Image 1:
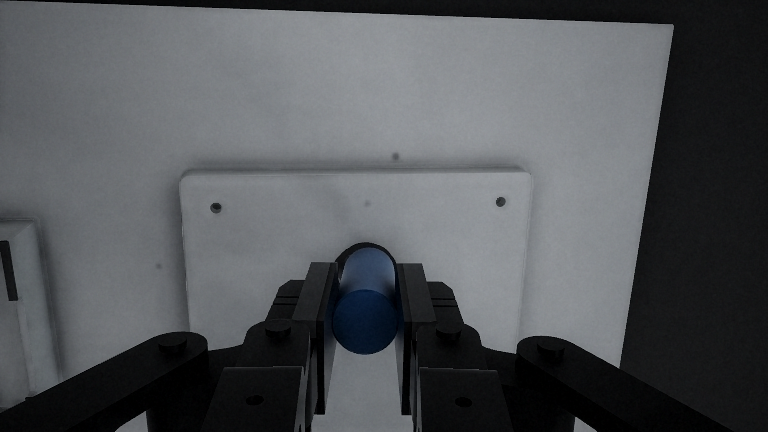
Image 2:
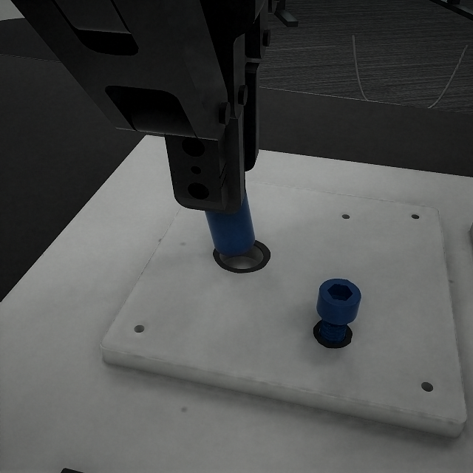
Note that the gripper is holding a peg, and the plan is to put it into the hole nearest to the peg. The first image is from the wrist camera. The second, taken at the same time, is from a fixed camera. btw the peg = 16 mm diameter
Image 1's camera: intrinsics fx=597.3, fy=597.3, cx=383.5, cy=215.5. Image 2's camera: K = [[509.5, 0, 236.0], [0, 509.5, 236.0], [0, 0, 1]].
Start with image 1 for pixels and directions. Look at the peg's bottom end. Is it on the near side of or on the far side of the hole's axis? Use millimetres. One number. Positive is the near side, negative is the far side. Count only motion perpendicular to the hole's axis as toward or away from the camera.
+2.5

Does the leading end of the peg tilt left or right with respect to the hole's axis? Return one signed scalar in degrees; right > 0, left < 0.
+6

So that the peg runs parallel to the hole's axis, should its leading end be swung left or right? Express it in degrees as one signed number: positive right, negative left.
-6

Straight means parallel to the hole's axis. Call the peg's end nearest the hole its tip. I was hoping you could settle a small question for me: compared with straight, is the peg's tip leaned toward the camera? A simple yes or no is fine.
No
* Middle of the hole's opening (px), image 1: (364, 274)
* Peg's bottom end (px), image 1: (369, 271)
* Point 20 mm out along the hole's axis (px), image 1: (374, 300)
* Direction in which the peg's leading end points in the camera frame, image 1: [0.00, -0.15, 0.99]
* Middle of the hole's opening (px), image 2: (241, 254)
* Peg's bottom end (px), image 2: (234, 241)
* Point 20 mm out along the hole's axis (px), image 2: (242, 211)
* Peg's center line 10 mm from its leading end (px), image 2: (230, 222)
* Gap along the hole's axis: 5.2 mm
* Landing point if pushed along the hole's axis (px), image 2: (234, 252)
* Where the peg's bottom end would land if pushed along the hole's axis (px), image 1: (366, 265)
